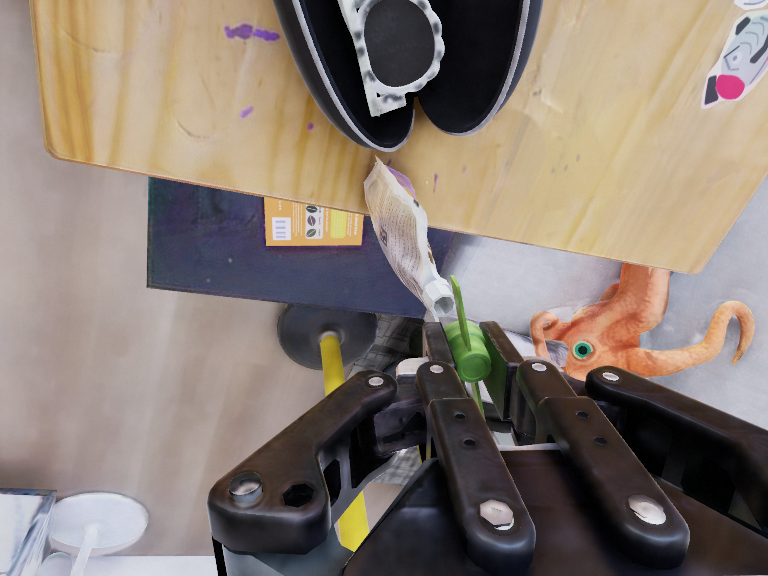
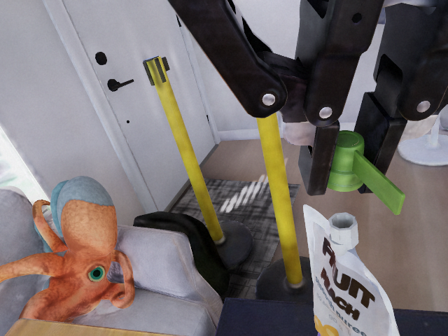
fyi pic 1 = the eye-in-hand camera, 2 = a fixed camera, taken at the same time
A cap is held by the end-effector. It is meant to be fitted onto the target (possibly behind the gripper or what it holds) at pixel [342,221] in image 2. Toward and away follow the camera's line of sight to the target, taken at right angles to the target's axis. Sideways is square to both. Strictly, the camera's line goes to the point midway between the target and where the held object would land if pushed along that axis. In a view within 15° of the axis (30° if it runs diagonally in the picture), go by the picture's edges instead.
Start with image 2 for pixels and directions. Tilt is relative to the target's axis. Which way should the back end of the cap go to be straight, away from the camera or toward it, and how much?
Away from the camera, 5.8 degrees.
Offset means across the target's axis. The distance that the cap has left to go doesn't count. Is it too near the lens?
No
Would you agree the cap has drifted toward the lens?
No
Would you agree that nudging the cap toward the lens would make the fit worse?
No
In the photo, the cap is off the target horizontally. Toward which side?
The right side
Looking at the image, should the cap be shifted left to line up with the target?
Yes
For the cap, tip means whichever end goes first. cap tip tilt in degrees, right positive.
-8.2
